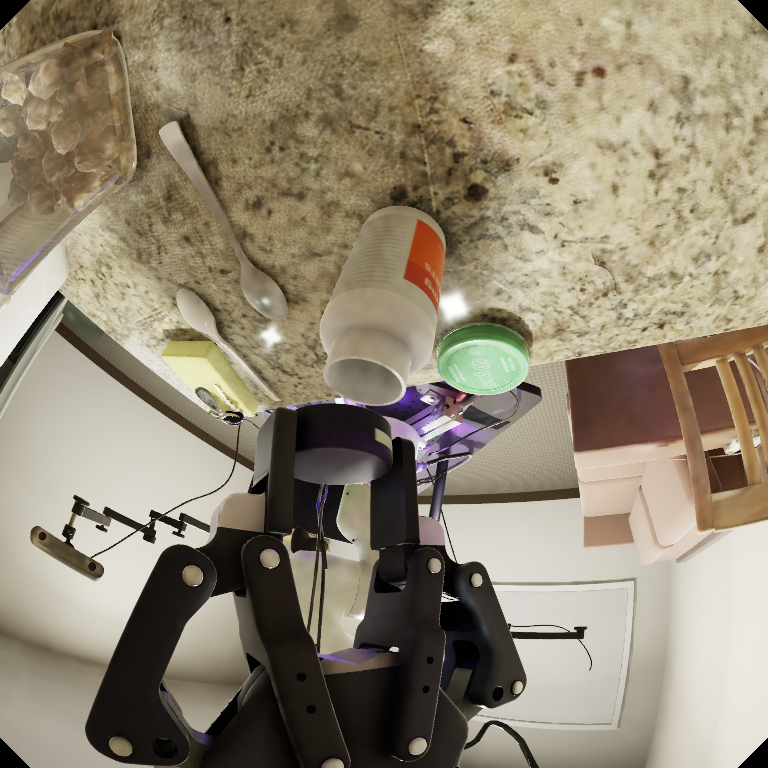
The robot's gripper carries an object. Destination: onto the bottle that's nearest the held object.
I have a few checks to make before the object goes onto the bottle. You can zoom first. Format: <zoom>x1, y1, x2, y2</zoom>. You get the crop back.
<zoom>230, 280, 460, 510</zoom>
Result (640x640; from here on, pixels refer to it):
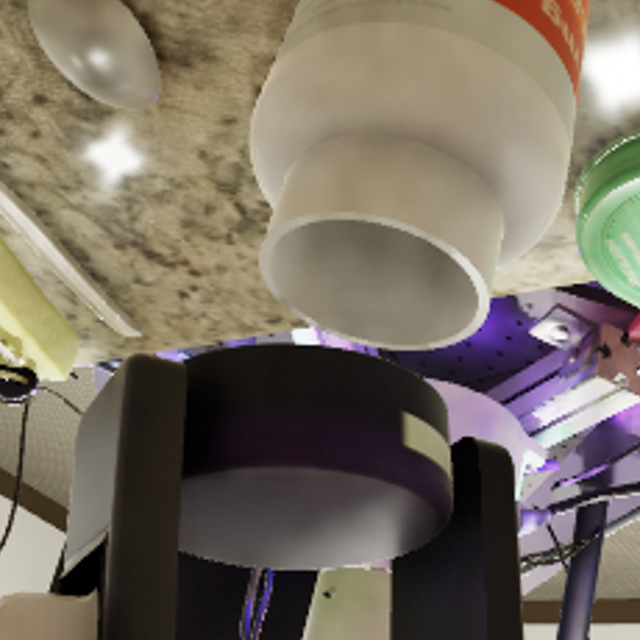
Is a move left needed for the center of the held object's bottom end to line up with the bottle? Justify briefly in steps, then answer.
Leading end at (291, 419), bottle at (372, 287)
Gap along the axis ≈ 25.1 mm
Pushed straight on, it lands at (337, 261)
Its miss has a component of 40.6 px left
Scale that way ≈ 7.04 px/mm
Offset = 40.6 / 7.04 = 5.8 mm
Answer: no
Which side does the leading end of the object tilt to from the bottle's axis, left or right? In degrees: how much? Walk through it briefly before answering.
Leading end at (291, 419)
10 mm back along its center line: (289, 492)
If it were straight, that would be at (271, 490)
The difference has a component of 18.3 px right
At about 8.12 px/mm, that's 18.3 / 8.12 = 2.3 mm
Its back end leans asin(2.3 / 10) = 13° that way, so its leading end points left
Answer: 13° left
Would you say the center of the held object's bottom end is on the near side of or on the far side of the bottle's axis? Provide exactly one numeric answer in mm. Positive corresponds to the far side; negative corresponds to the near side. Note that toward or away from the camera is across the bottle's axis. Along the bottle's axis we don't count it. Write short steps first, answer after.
Leading end at (291, 419), bottle at (372, 287)
Gap along the axis ≈ 25.1 mm
Pushed straight on, it lands at (337, 261)
Its miss has a component of 15.6 px to the near side
Scale that way ≈ 3.84 px/mm
Offset = 15.6 / 3.84 = 4.1 mm
Answer: -4.1
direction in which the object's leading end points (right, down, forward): [-0.04, -0.84, 0.55]
